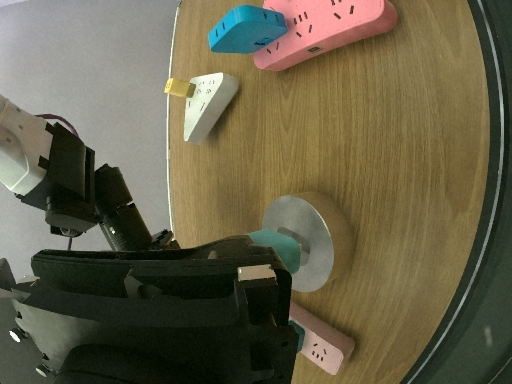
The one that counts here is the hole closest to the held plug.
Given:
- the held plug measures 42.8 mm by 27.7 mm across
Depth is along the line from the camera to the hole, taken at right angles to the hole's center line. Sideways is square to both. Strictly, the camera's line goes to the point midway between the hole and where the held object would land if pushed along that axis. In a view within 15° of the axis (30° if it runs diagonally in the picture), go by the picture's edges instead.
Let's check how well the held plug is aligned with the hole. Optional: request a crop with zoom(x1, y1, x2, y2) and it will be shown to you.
zoom(250, 200, 360, 310)
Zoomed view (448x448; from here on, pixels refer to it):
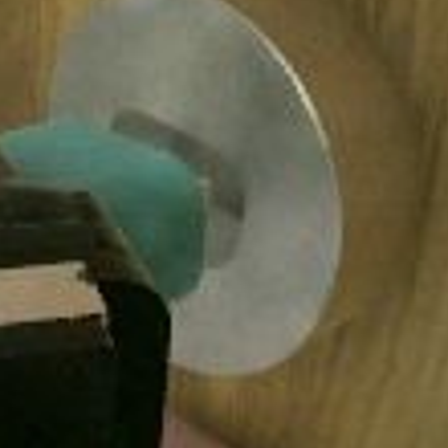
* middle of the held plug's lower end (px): (185, 181)
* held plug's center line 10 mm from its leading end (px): (147, 195)
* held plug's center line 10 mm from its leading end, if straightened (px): (148, 195)

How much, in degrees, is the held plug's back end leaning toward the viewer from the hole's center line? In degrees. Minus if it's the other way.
-1
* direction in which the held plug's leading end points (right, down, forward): [0.82, -0.11, 0.56]
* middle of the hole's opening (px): (169, 187)

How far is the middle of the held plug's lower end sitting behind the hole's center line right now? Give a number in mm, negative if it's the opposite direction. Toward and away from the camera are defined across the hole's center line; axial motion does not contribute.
-21.9

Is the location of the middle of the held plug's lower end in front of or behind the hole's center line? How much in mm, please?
in front, 21.9 mm

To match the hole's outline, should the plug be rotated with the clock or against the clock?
with

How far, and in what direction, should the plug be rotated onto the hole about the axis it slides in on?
6 degrees clockwise
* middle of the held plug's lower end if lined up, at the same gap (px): (121, 204)
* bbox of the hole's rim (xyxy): [105, 108, 244, 267]
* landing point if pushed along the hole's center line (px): (234, 163)
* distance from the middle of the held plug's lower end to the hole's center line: 21.9 mm
